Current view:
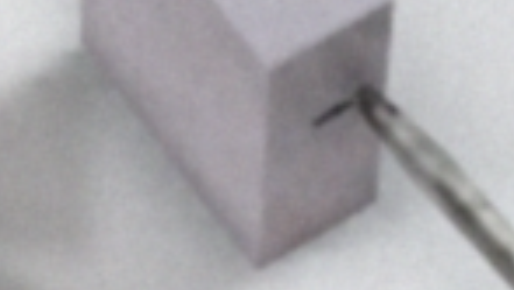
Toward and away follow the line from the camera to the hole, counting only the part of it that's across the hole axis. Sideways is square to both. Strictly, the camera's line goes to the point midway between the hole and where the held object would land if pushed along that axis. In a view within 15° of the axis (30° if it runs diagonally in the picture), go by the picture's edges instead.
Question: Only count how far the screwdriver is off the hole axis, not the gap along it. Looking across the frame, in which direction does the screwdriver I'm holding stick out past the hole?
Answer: To the right.

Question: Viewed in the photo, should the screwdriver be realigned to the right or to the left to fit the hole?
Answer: Left

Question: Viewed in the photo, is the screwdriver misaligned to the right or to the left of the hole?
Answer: Right

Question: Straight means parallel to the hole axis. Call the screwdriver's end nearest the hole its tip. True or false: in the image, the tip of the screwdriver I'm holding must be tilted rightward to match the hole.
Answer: True
